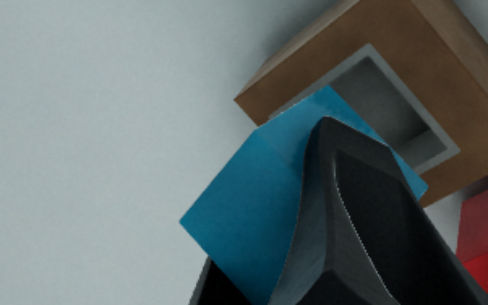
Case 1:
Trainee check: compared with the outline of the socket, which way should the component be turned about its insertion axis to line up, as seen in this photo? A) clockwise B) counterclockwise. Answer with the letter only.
A

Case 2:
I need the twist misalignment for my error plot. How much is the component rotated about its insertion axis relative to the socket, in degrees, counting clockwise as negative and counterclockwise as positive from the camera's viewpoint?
12°

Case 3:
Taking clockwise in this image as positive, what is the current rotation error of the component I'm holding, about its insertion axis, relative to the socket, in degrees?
-12°

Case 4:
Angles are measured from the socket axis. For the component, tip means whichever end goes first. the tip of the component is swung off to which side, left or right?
right

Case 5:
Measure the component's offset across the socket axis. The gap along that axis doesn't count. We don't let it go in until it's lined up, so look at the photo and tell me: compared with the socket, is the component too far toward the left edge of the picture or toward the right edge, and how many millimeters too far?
Toward the left edge, 2.0 mm

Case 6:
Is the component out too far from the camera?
No

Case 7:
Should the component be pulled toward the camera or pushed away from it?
pushed

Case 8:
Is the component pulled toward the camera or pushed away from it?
pulled

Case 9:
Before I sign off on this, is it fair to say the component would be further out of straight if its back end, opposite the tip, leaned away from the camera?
No

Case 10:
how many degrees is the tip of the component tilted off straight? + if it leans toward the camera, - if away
-4°
